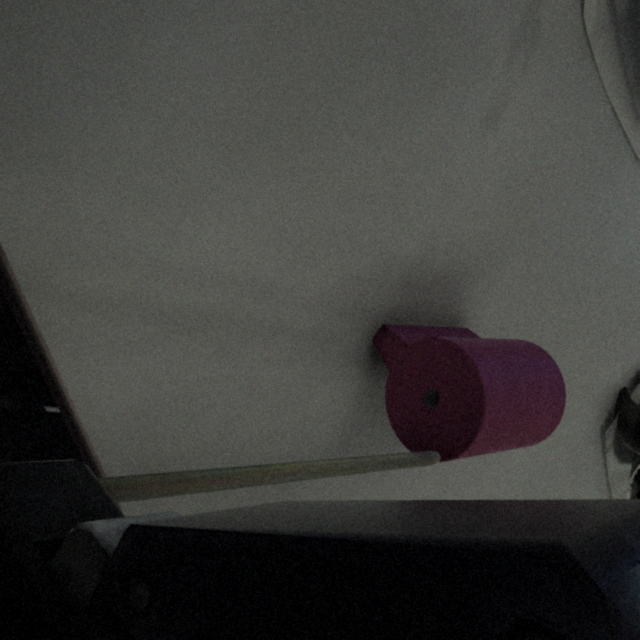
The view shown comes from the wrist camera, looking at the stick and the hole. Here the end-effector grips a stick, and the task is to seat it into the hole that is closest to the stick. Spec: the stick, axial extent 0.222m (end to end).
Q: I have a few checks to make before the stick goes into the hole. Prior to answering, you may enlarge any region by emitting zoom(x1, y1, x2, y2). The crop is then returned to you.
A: zoom(310, 360, 500, 550)
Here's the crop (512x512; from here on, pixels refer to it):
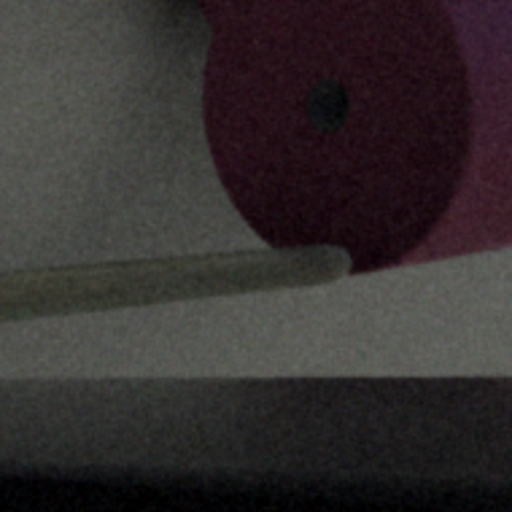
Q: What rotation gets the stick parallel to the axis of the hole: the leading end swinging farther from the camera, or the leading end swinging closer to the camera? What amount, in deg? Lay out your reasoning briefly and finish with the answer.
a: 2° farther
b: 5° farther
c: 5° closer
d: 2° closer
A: Leading end at (340, 262)
50 mm back along its center line: (71, 289)
If it were straight, that would be at (44, 313)
The difference has a component of 28.2 px closer to the camera
At about 6.88 px/mm, that's 28.2 / 6.88 = 4.1 mm
Its rear end leans asin(4.1 / 50) = 5° that way, so its leading end points farther from the camera
So: c
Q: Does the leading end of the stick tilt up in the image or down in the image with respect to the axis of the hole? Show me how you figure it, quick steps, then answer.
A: Leading end at (340, 262)
50 mm back along its center line: (71, 289)
If it were straight, that would be at (44, 313)
The difference has a component of 21.3 px up in the image
At about 10.08 px/mm, that's 21.3 / 10.08 = 2.1 mm
Its rear end leans asin(2.1 / 50) = 2° that way, so its leading end points down in the image
So: Down
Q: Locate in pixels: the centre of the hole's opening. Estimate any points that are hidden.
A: (327, 105)
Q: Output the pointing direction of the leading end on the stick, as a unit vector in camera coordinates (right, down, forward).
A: [0.67, 0.09, 0.74]
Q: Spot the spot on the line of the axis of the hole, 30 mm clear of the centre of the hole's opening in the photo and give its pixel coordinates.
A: (163, 117)
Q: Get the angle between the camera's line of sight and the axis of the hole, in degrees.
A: 37
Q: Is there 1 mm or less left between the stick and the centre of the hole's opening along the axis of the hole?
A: Yes
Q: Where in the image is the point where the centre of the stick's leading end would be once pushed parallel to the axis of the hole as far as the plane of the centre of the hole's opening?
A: (344, 261)
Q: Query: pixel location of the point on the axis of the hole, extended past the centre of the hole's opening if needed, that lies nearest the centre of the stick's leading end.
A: (323, 105)
